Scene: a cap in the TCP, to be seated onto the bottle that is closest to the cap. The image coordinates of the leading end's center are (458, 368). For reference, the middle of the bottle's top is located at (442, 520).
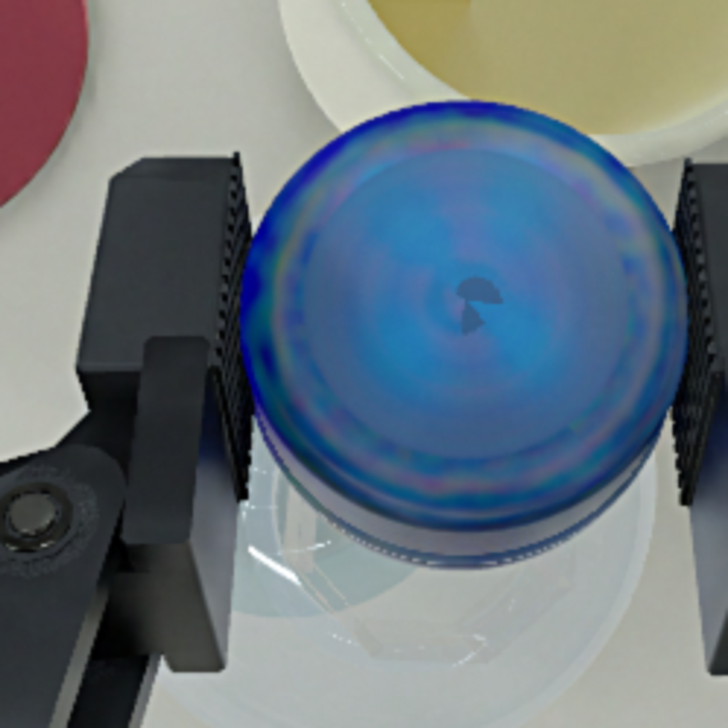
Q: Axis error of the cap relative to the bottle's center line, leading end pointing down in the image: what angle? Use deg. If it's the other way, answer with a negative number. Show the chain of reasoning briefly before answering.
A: Leading end at (458, 368)
10 mm back along its center line: (462, 330)
If it were straight, that would be at (484, 370)
The difference has a component of 39.9 px up in the image
At about 14.09 px/mm, that's 39.9 / 14.09 = 2.8 mm
Its back end leans asin(2.8 / 10) = 16° that way, so its leading end points down in the image
Final answer: 16
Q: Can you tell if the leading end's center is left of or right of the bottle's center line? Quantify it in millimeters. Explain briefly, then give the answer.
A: Leading end at (458, 368), bottle at (442, 520)
Gap along the axis ≈ 15.1 mm
Pushed straight on, it lands at (425, 366)
Its miss has a component of 16.6 px left
Scale that way ≈ 11.42 px/mm
Offset = 16.6 / 11.42 = 1.5 mm
Final answer: left, 1.5 mm
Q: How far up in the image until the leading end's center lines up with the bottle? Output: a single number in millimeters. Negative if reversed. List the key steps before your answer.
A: Leading end at (458, 368), bottle at (442, 520)
Gap along the axis ≈ 15.1 mm
Pushed straight on, it lands at (425, 366)
Its miss has a component of 154.7 px up in the image
Scale that way ≈ 11.6 px/mm
Offset = 154.7 / 11.6 = 13.3 mm
Final answer: -13.3
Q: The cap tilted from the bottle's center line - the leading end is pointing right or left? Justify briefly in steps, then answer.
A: Leading end at (458, 368)
10 mm back along its center line: (462, 330)
If it were straight, that would be at (484, 370)
The difference has a component of 20.7 px left
At about 13.82 px/mm, that's 20.7 / 13.82 = 1.5 mm
Its back end leans asin(1.5 / 10) = 9° that way, so its leading end points right
Final answer: right
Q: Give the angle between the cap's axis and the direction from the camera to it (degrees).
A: 16 deg
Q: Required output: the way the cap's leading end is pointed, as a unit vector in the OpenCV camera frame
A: [-0.01, 0.29, 0.96]
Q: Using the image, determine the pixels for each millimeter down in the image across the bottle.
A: 11.6
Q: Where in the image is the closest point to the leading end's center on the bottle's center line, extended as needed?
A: (476, 541)
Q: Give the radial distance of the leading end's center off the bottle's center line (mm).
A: 13.4 mm
